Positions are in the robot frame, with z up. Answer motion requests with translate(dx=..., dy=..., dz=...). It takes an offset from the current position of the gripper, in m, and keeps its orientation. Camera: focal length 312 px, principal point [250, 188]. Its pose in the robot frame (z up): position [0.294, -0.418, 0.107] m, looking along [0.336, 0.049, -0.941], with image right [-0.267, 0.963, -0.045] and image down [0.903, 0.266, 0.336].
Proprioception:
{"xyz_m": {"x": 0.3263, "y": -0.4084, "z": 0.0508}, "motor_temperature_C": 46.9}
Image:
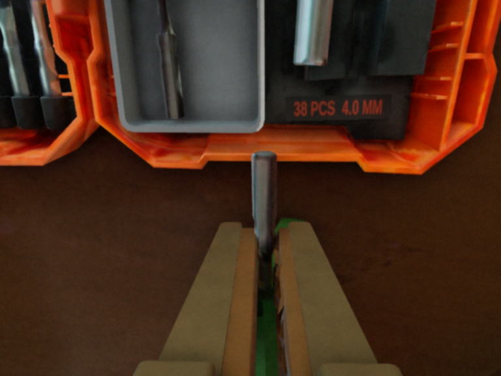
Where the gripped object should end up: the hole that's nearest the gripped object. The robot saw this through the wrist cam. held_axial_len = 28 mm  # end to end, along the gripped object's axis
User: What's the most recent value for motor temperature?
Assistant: 46.9 C
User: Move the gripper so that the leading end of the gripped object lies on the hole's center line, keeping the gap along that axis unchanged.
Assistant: translate(dx=0.0006, dy=-0.0020, dz=0.0030)
